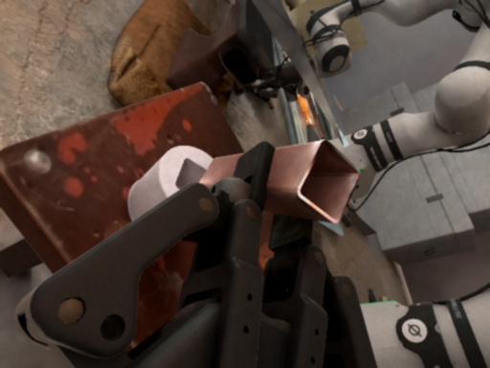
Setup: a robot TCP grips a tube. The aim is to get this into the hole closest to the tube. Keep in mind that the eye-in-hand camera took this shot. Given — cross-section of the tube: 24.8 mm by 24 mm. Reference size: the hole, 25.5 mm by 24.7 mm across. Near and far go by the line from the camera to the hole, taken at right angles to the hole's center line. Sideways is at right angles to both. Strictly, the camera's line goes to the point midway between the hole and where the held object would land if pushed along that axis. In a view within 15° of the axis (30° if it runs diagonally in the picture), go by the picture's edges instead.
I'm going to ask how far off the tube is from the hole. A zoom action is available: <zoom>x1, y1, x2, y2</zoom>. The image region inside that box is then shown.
<zoom>150, 70, 350, 270</zoom>
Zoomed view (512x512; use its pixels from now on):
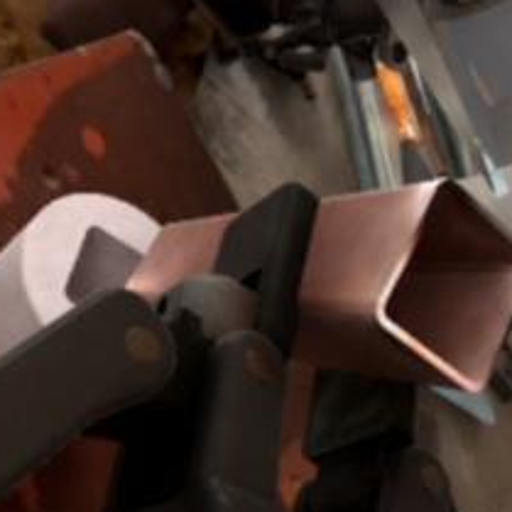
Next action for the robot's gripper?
Tilt the tube's rear end 12° toward the top of the picture and 25° to the far side, pivoting on its leading end. Twist it 3° counterclockwise, as seen from its rear end. Shift the tube 1.02 cm toward the top of the picture and 0.88 cm to the near side. Then slide it straight in.
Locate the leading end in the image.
(178, 284)
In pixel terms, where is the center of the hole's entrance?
(116, 281)
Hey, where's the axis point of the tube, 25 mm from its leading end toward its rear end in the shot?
(219, 284)
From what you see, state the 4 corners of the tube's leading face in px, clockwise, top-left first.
(165, 219), (234, 269), (190, 347), (117, 299)
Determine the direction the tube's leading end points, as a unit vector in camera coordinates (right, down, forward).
[-0.46, -0.01, 0.89]
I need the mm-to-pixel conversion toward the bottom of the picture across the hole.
3.8
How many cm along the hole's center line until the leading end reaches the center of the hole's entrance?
0.90 cm
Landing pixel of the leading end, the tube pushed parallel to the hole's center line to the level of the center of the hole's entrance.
(159, 297)
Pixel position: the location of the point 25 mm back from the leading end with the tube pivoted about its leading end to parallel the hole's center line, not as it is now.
(236, 243)
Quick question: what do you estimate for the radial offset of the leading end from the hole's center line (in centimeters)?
1.35
